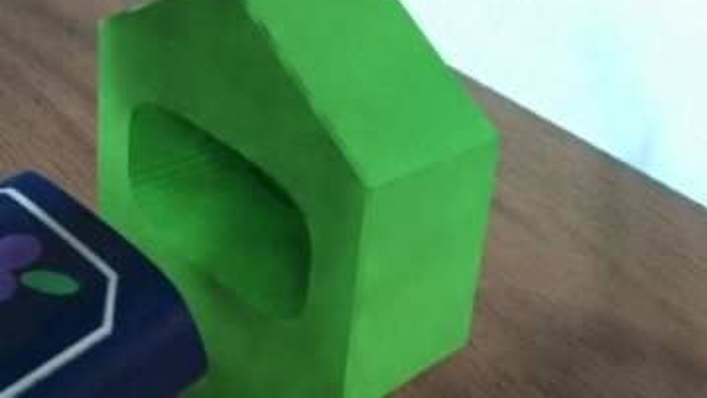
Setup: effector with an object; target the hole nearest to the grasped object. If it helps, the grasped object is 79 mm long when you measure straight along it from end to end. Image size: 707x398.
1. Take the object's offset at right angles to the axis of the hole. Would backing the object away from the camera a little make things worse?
Yes
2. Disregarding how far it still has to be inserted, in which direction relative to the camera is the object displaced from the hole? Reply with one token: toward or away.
away
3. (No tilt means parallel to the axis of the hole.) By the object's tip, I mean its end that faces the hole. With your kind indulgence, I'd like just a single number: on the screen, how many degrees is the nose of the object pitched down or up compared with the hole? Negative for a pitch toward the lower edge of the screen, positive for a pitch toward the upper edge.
+13°
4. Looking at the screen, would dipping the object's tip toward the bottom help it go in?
Yes
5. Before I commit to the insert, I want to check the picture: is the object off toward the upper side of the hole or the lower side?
It's off toward the lower side in the picture.
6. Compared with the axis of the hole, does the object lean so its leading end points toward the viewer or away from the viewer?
toward
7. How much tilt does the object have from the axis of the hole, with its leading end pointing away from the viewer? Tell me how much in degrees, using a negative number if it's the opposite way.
-10
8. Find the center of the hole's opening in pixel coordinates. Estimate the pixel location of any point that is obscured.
[211, 207]
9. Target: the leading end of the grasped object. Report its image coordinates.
[114, 267]
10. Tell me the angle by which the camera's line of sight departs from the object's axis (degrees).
77
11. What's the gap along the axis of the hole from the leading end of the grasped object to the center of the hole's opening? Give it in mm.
11.8 mm
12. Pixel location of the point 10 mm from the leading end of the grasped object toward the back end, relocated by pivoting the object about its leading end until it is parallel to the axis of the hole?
[34, 296]
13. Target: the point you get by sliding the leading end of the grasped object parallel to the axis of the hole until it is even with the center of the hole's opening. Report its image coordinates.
[196, 236]
